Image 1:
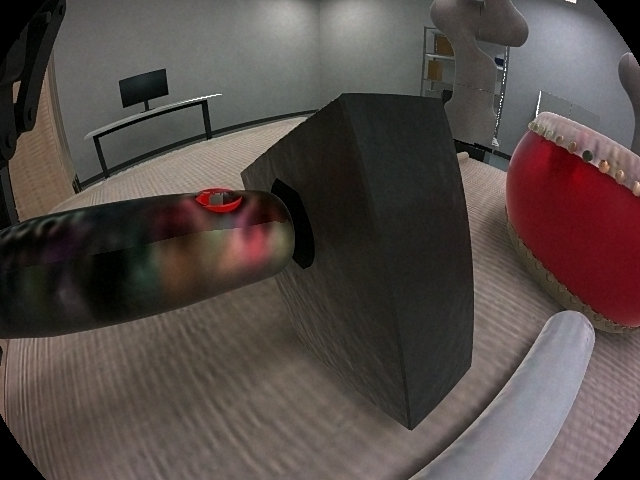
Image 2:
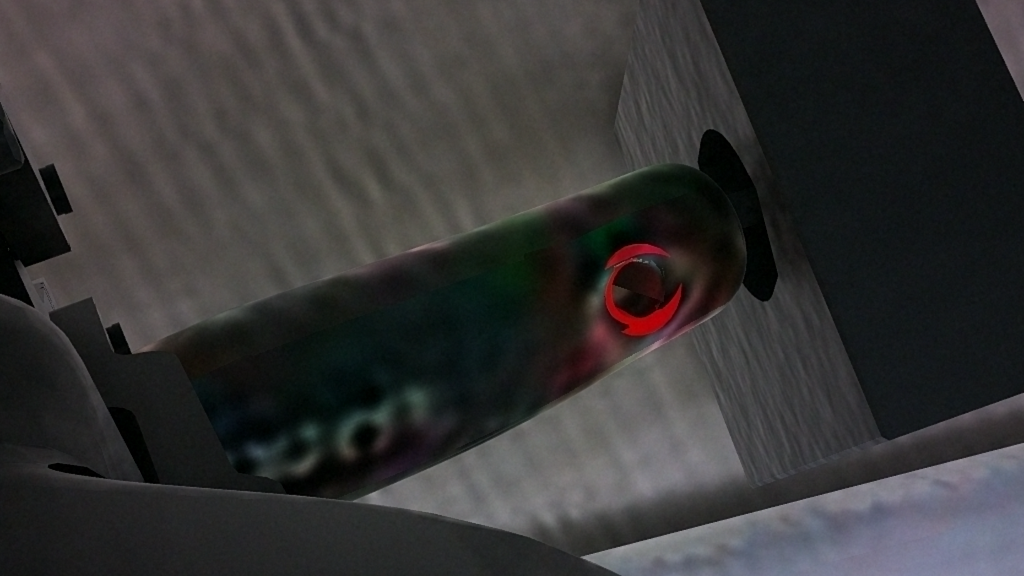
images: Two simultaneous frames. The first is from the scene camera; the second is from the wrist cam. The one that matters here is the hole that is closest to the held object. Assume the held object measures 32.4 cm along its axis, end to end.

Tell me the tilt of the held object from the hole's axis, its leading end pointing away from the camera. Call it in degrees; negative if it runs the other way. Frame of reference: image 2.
9
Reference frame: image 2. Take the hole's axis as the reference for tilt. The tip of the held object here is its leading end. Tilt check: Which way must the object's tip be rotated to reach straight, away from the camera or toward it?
The tip must be rotated 9° toward the camera.
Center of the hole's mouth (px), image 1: [290, 225]
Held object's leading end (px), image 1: [283, 227]
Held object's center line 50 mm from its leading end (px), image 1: [120, 268]
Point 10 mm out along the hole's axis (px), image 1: [261, 235]
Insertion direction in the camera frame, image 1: [0.82, -0.35, 0.45]
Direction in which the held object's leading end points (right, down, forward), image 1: [0.78, -0.22, 0.58]
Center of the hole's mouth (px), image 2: [735, 215]
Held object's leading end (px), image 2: [720, 220]
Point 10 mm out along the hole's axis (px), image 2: [675, 235]
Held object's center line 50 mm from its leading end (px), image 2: [430, 354]
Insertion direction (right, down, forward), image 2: [0.95, -0.32, 0.07]
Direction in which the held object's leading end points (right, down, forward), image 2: [0.89, -0.40, 0.22]
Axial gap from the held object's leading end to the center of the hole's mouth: 3 mm
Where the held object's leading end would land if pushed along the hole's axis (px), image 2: [735, 215]
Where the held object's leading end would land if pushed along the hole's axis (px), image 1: [290, 224]
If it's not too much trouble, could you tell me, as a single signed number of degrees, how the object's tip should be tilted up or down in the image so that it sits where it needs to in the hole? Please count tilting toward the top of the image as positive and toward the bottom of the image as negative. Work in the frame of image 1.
+7°
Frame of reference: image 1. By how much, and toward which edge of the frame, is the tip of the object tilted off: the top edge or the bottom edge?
7° toward the bottom edge
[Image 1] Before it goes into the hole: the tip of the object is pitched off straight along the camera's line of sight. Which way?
Away from the lens
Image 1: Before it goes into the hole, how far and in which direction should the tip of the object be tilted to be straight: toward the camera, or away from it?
9° toward the camera
